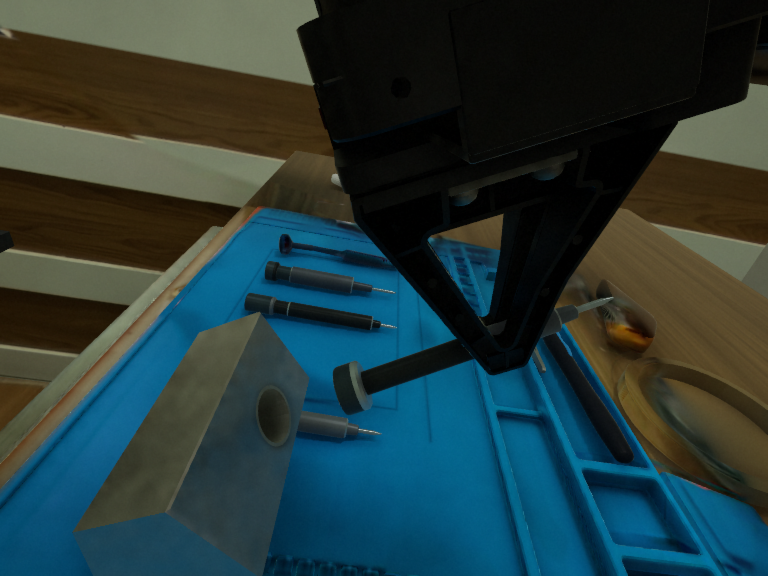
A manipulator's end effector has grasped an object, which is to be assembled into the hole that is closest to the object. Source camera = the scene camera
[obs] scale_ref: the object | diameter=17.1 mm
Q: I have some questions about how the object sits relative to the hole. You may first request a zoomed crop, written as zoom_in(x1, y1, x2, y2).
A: zoom_in(180, 220, 490, 530)
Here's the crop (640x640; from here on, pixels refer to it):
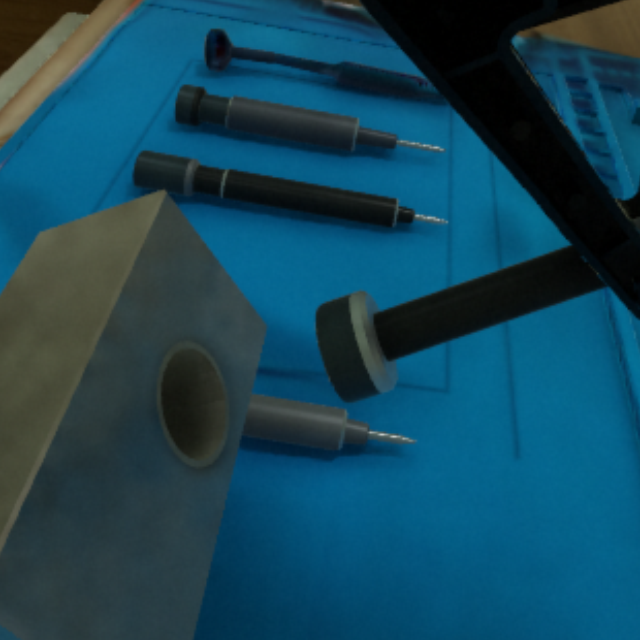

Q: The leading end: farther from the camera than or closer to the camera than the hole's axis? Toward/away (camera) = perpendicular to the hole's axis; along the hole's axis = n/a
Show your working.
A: Leading end at (331, 354), hole at (195, 402)
Gap along the axis ≈ 24.2 mm
Pushed straight in, it lands at (208, 388)
Its miss has a component of 15.5 px farther from the camera
Scale that way ≈ 3.31 px/mm
Offset = 15.5 / 3.31 = 4.7 mm
Answer: farther

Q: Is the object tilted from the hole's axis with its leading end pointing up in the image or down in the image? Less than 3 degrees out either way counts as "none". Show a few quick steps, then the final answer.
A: Leading end at (331, 354)
30 mm back along its center line: (499, 296)
If it were straight, that would be at (499, 308)
The difference has a component of 11.9 px up in the image
At about 6.27 px/mm, that's 11.9 / 6.27 = 1.9 mm
Its back end leans asin(1.9 / 30) = 4° that way, so its leading end points down in the image
Answer: down

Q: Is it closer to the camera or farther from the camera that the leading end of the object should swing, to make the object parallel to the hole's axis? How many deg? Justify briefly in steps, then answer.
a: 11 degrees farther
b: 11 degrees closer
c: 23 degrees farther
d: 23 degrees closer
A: If it were straight, the object would be seen about 66° from end-on
It's seen about 77° from end-on
Its back end leans 77 - 66 = 11° farther from the camera, so its leading end points closer to the camera
Answer: a
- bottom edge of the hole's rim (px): (205, 458)
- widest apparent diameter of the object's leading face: 104 px
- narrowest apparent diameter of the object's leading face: 24 px
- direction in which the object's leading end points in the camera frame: [-0.94, 0.34, 0.04]
